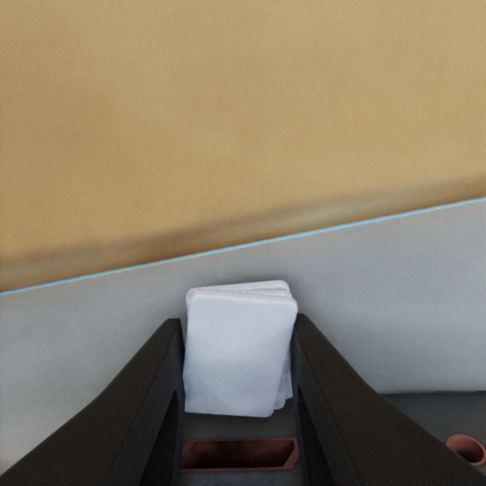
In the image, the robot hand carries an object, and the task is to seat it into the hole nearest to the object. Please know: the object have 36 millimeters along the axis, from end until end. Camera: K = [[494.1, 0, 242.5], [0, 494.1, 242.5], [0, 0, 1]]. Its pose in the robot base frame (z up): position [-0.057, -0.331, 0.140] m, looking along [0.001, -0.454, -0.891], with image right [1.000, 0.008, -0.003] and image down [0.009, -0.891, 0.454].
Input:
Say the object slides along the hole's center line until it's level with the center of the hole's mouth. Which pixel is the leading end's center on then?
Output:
x=238, y=433
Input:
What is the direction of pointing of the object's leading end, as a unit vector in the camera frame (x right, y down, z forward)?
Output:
[-0.01, 0.85, 0.52]
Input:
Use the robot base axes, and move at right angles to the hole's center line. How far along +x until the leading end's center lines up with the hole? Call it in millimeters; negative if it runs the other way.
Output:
-0.2
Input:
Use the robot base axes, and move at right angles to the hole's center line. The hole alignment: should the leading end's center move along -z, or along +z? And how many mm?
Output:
+z, 5.9 mm
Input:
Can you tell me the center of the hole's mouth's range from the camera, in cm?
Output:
12.3 cm
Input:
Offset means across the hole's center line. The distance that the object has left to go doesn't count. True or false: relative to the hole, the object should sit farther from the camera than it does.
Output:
False
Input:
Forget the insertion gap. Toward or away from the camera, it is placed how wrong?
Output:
Too far away from the camera
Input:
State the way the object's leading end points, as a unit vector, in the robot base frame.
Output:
[0.00, -1.00, -0.08]
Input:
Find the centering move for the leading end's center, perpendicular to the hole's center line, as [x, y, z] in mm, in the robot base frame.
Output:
[-0.2, 0.0, 5.9]
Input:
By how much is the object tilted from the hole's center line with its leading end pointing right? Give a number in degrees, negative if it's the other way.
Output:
0
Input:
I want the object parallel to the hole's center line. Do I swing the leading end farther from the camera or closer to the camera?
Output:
closer
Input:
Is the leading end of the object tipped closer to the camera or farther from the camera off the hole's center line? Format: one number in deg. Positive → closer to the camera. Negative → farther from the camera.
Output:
-5
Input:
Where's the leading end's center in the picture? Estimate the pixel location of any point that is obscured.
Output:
x=239, y=409
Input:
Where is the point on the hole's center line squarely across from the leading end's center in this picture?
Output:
x=237, y=429
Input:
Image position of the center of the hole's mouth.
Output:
x=237, y=454
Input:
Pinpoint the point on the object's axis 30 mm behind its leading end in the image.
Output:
x=240, y=307
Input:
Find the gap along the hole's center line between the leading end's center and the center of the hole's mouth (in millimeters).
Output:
7.9 mm
